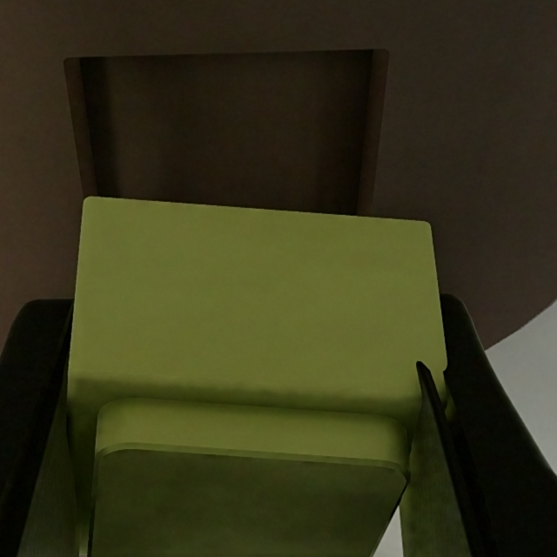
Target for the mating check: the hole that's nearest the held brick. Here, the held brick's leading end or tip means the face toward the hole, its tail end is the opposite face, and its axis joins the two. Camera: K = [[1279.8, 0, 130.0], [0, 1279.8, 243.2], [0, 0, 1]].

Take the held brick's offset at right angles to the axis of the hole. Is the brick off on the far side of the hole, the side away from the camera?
Yes

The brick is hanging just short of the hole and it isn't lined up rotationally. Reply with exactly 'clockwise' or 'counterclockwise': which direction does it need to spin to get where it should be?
counterclockwise

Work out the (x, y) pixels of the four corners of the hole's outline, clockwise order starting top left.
x=62, y=57, x=390, y=48, x=357, y=332, x=103, y=335

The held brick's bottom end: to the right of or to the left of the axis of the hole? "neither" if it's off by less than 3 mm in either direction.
neither

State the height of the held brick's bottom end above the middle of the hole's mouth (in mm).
19 mm

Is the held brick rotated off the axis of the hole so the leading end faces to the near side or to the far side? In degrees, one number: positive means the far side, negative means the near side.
-1

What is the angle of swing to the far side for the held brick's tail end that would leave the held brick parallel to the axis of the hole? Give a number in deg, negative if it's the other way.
-1

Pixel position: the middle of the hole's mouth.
x=227, y=211

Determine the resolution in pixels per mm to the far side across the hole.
5.7

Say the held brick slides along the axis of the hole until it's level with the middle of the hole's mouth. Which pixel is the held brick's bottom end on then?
x=225, y=216

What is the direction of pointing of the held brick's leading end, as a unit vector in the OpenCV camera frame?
[0.05, -0.79, 0.61]

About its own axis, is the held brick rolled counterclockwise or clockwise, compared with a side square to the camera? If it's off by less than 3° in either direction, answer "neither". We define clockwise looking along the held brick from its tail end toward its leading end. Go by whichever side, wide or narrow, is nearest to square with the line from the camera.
Clockwise

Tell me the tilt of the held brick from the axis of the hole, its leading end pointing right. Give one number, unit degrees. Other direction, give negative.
1

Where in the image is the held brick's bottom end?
x=227, y=349

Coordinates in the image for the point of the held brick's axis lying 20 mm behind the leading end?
x=226, y=524

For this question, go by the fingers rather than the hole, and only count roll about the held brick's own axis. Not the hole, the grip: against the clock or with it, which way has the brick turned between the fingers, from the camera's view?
with

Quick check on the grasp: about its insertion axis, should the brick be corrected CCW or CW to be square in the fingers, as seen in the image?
CCW

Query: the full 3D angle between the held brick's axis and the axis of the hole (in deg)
2°
